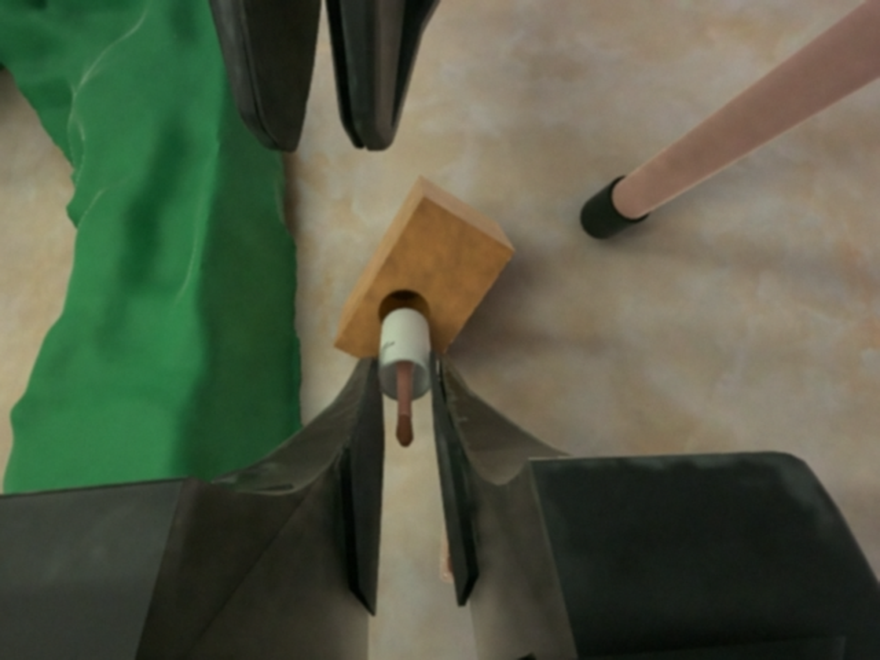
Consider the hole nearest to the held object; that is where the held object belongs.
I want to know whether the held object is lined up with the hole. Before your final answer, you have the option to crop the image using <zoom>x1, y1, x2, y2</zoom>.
<zoom>300, 260, 500, 460</zoom>
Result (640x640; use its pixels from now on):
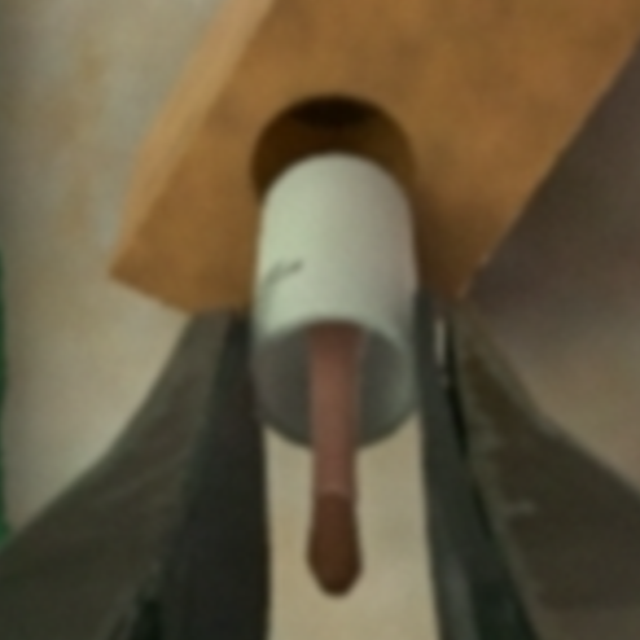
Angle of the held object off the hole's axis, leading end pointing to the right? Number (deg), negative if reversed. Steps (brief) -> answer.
Leading end at (336, 218)
50 mm back along its center line: (334, 518)
If it were straight, that would be at (341, 513)
The difference has a component of 6.9 px to the left
At about 12.84 px/mm, that's 6.9 / 12.84 = 0.5 mm
Its tail end leans asin(0.5 / 50) = 1° that way, so its leading end points to the right
=> 1
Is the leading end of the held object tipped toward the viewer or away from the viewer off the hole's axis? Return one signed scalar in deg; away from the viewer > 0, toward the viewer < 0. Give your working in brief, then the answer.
Leading end at (336, 218)
50 mm back along its center line: (334, 518)
If it were straight, that would be at (341, 513)
The difference has a component of 5.3 px away from the viewer
At about 10.28 px/mm, that's 5.3 / 10.28 = 0.5 mm
Its tail end leans asin(0.5 / 50) = 1° that way, so its leading end points toward the viewer
=> -1
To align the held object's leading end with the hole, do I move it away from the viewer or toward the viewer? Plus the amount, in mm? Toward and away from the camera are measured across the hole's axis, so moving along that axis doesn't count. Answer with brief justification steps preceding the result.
Leading end at (336, 218), hole at (333, 170)
Gap along the axis ≈ 2.2 mm
Pushed straight in, it lands at (336, 209)
Its miss has a component of 38.5 px away from the viewer
Scale that way ≈ 8.44 px/mm
Offset = 38.5 / 8.44 = 4.6 mm
=> toward, 4.6 mm
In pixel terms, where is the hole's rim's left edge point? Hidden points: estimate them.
(249, 171)
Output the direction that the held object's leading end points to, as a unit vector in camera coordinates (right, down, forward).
[-0.06, -0.47, 0.88]
